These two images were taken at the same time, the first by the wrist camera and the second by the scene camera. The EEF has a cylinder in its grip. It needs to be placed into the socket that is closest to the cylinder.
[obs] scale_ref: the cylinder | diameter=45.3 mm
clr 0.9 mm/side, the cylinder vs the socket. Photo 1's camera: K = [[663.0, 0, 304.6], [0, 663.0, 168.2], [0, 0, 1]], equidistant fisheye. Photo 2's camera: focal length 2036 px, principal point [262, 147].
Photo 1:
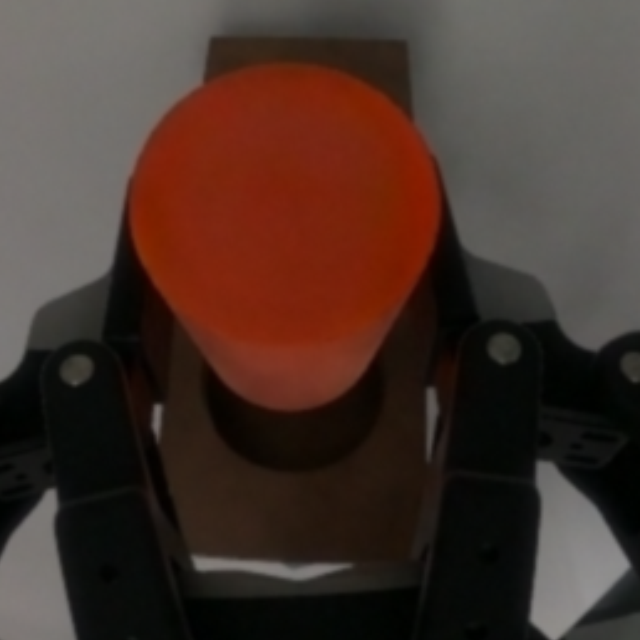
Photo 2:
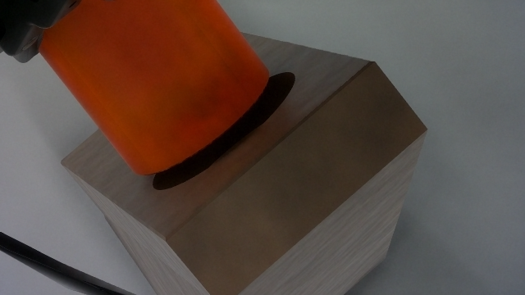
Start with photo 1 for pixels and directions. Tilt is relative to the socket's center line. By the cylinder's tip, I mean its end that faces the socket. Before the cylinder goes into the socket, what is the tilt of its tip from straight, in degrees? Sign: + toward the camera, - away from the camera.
-4°
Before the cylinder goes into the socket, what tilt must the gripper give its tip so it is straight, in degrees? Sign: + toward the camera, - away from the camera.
+4°
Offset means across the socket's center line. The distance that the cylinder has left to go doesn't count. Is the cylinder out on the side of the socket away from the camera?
Yes
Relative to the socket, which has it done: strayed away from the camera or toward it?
away
